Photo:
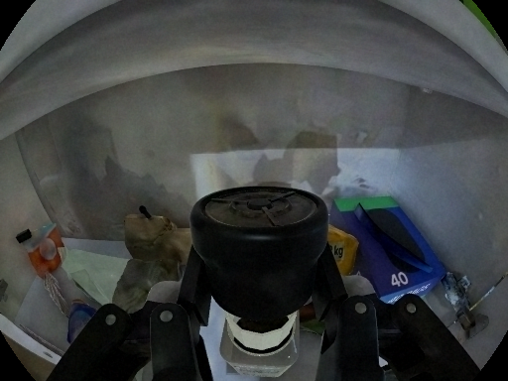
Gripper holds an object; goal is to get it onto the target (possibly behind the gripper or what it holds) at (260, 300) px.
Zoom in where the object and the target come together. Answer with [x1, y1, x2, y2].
[210, 160, 400, 350]
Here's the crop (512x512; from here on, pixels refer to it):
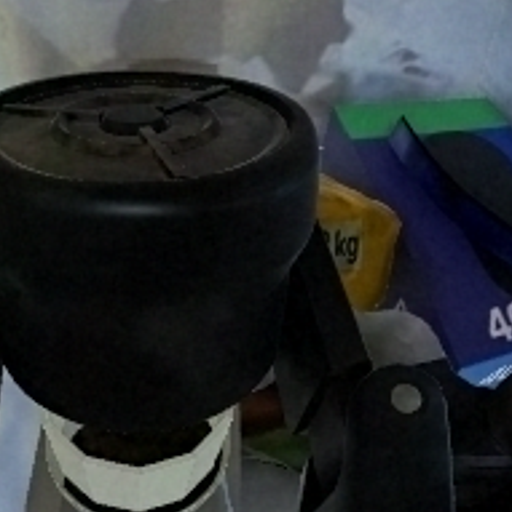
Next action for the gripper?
Tilt the object's upper end 17° towards the camera, pivoting on its bottom. Move the object 0.8 mm away from the camera. Then guide it straight on.
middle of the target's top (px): (136, 378)
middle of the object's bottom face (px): (139, 327)
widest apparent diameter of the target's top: 205 px
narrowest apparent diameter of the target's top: 172 px
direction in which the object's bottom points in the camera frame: [0.03, 0.96, 0.26]
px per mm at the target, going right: 5.0
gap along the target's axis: 21.7 mm
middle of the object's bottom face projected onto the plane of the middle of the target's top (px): (139, 382)
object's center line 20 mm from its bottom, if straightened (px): (139, 254)
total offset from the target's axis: 1.0 mm
